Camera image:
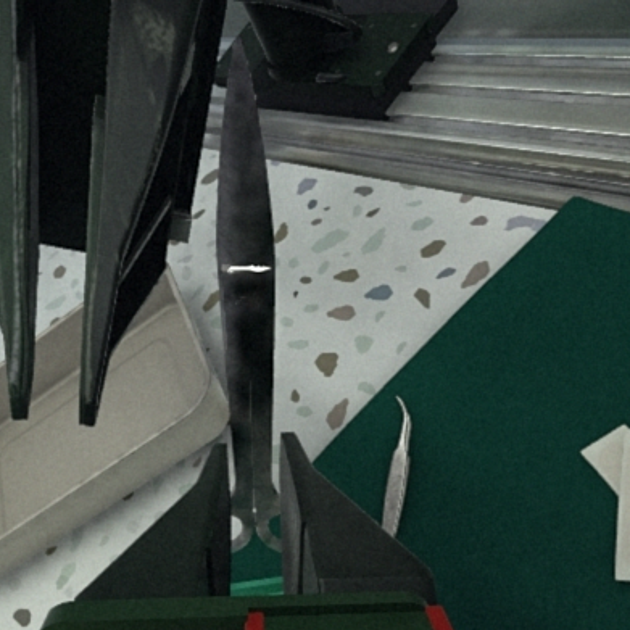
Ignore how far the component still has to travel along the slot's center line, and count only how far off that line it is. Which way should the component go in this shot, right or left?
It should go left.

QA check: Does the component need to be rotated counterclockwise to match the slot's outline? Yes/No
Yes

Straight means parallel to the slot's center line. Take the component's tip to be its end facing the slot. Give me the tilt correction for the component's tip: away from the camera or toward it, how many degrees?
Toward the camera, 6°

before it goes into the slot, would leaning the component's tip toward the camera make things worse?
no
